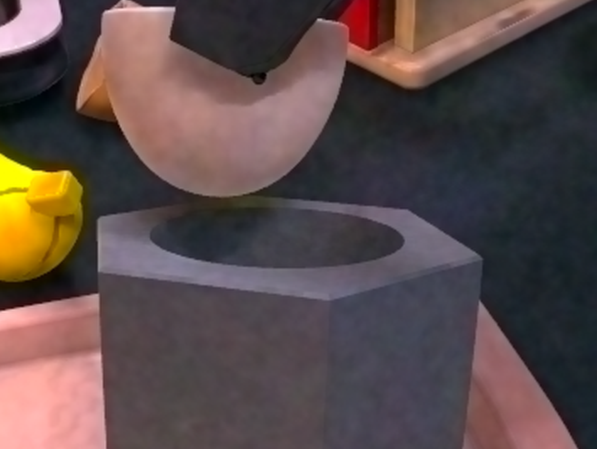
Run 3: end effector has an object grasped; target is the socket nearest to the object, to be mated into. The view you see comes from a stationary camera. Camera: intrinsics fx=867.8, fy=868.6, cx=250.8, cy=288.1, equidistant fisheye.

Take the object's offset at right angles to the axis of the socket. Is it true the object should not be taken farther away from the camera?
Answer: Yes
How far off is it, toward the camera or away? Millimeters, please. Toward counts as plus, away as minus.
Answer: -8.4 mm
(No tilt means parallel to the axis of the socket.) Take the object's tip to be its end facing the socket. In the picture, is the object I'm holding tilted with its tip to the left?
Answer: Yes
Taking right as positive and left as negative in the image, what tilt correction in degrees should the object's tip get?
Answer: 2.9°
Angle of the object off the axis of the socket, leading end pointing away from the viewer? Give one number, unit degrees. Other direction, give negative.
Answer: -2.7
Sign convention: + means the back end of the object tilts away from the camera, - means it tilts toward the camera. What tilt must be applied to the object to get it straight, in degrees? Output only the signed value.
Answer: -2.7
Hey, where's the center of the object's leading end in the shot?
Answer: (215, 195)
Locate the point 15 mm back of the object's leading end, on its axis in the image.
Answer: (220, 103)
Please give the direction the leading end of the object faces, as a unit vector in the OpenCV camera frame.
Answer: [-0.07, 0.97, 0.25]
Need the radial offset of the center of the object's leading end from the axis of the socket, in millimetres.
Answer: 13.0
